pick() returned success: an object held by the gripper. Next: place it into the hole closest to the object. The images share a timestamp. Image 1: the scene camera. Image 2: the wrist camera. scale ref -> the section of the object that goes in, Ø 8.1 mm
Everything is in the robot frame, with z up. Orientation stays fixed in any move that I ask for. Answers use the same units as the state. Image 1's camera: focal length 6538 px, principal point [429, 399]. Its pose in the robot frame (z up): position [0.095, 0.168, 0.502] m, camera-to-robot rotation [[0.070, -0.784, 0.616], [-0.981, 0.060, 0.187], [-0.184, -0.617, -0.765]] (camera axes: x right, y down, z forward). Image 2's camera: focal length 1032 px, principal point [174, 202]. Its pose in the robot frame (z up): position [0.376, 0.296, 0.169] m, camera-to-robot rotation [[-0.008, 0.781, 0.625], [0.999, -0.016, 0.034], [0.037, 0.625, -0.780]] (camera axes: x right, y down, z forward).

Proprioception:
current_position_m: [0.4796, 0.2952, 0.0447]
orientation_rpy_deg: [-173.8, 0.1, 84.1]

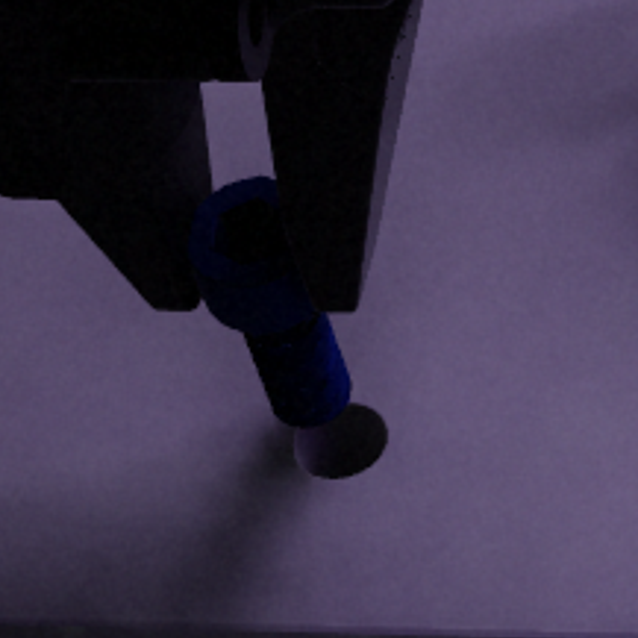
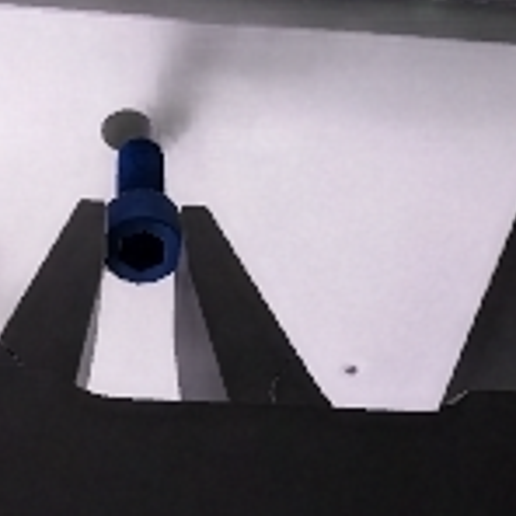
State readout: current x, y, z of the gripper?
[0.4796, 0.2952, 0.0447]

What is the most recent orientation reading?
[-173.8, 0.1, 84.1]
